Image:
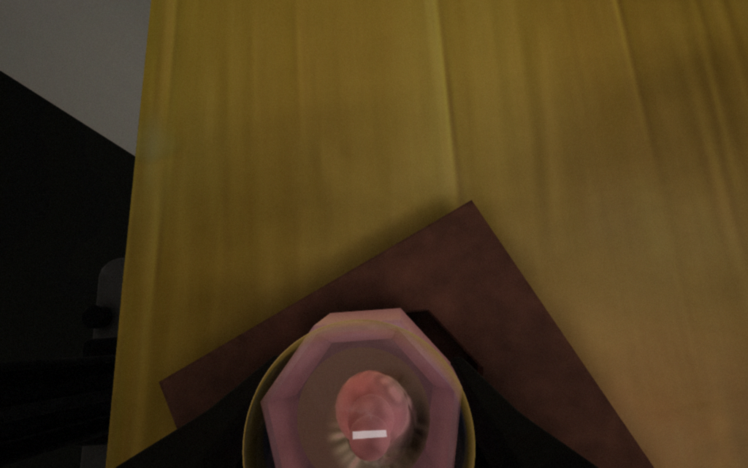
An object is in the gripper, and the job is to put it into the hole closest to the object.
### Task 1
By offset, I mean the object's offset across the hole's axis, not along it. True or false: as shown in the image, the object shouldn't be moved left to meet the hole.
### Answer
True

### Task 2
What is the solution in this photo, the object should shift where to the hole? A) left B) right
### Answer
B

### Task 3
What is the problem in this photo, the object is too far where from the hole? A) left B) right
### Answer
A

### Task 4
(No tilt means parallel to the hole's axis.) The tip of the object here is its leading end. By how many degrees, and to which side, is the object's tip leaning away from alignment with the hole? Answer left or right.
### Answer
5 degrees, left

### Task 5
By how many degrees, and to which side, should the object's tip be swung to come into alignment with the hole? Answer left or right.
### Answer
5 degrees, right

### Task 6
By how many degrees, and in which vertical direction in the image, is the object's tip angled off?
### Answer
2° up

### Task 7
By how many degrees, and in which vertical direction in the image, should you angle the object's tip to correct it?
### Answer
2° down

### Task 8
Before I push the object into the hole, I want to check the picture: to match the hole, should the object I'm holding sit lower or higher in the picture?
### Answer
lower

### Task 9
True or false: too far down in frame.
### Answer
False

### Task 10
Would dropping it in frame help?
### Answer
Yes
